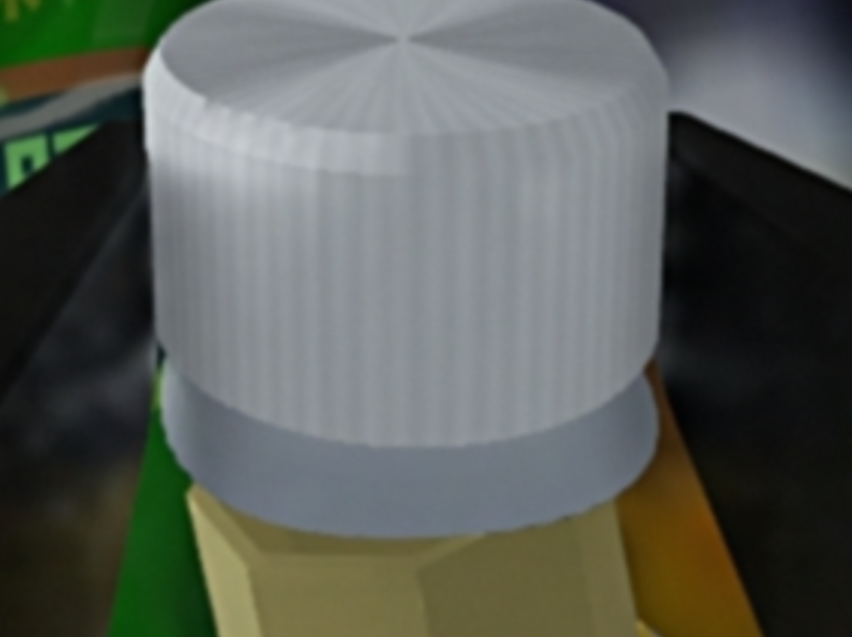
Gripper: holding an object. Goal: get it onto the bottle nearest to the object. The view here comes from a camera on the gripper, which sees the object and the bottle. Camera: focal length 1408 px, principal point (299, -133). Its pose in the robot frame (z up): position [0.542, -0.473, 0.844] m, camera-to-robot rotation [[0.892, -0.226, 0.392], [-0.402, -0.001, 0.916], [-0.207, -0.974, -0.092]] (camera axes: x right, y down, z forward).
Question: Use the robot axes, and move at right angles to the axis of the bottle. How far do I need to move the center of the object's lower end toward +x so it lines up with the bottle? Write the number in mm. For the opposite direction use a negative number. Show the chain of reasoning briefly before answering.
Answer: Move to the right ≈ -1.9 mm, along [0.92, -0.38, 0.00]
Move further from the camera ≈ 0.5 mm, along [0.38, 0.92, 0.00]
x: -1.9 × 0.92 + 0.5 × 0.38 = -1.6 mm
Answer: -1.6

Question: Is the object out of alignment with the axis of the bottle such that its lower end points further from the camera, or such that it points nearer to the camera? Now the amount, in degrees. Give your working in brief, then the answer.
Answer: If it were straight, the object would be seen about 64° from end-on
It's seen about 58° from end-on
Its top leans 64 - 58 = 6° nearer to the camera, so its lower end points further from the camera
Answer: 6° further

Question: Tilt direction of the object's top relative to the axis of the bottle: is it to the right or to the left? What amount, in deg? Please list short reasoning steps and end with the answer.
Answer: Lower end at (402, 375)
20 mm back along its center line: (402, 124)
If it were straight, that would be at (348, 119)
The difference has a component of 51.7 px to the right
At about 13.76 px/mm, that's 51.7 / 13.76 = 3.8 mm
Its top leans asin(3.8 / 20) = 11° that way, so its lower end points to the left
Answer: 11° right

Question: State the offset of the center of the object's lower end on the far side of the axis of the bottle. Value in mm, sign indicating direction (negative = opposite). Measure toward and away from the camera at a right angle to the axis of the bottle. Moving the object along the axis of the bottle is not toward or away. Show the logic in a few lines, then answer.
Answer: Lower end at (402, 375), bottle at (392, 447)
Gap along the axis ≈ 5.6 mm
Pushed straight on, it lands at (417, 445)
Its miss has a component of 3.6 px nearer to the camera
Scale that way ≈ 6.75 px/mm
Offset = 3.6 / 6.75 = 0.5 mm
Answer: -0.5

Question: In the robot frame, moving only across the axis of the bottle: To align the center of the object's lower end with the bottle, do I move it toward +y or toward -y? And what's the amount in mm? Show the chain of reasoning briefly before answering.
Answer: Move to the right ≈ -1.9 mm, along [0.92, -0.38, 0.00]
Move further from the camera ≈ 0.5 mm, along [0.38, 0.92, 0.00]
y: -1.9 × -0.38 + 0.5 × 0.92 = 1.2 mm
Answer: 1.2 mm +y

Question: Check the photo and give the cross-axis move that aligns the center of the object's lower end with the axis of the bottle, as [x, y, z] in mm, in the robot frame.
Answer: [-1.5, 1.2, 0.0]

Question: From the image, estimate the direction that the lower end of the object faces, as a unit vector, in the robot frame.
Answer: [-0.13, 0.18, -0.97]

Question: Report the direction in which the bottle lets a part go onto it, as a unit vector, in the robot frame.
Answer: [0.00, 0.00, -1.00]

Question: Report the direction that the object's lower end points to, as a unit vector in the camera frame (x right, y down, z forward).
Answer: [0.01, 0.98, 0.21]

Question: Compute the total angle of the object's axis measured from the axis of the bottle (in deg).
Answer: 13
